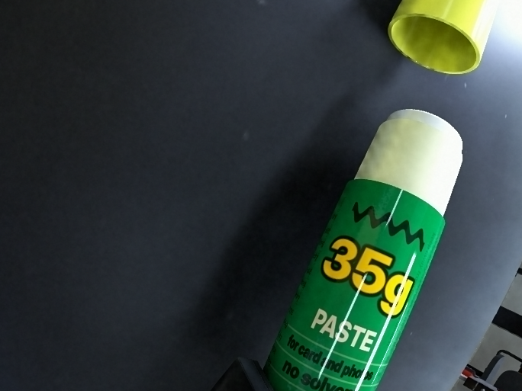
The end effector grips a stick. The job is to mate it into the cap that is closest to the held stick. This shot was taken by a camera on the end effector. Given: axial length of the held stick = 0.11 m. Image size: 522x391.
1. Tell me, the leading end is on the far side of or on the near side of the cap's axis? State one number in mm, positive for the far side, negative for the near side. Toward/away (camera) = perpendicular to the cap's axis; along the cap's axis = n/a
8
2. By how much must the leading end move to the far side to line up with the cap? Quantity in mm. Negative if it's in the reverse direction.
-8
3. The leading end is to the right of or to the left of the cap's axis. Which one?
right
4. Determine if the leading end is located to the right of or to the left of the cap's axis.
right
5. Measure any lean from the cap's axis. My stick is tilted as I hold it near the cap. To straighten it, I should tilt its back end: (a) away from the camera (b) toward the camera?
a
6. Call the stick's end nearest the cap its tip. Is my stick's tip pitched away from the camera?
Yes.
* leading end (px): (424, 134)
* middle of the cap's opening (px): (433, 46)
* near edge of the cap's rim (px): (441, 21)
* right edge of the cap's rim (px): (474, 64)
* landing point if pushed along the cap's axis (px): (451, 67)
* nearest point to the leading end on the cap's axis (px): (403, 116)
